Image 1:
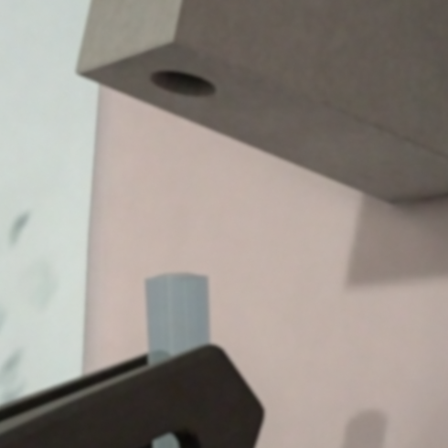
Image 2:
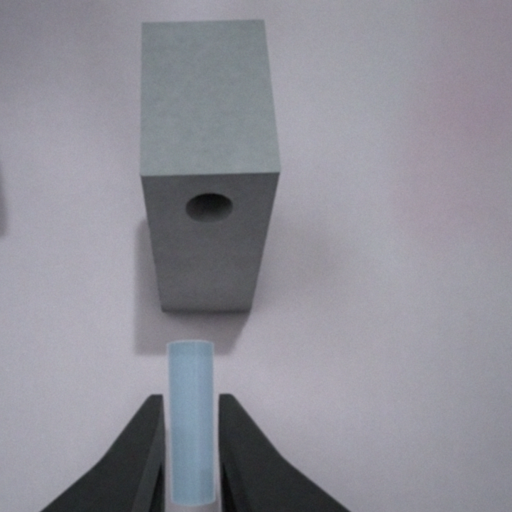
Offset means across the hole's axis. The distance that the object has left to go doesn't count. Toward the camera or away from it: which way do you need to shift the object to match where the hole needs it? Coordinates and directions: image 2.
Toward

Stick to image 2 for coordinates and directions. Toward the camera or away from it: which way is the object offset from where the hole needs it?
Away

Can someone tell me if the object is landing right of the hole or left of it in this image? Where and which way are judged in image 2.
It's landing left of it.

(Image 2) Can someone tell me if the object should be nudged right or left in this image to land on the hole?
It should be nudged right.

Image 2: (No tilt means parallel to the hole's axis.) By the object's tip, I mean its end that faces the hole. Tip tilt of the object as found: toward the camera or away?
As found, the tip is tilted 17° toward the camera.

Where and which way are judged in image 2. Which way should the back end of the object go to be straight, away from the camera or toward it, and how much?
Toward the camera, 17 degrees.

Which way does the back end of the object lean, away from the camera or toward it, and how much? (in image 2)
Away from the camera, 17 degrees.
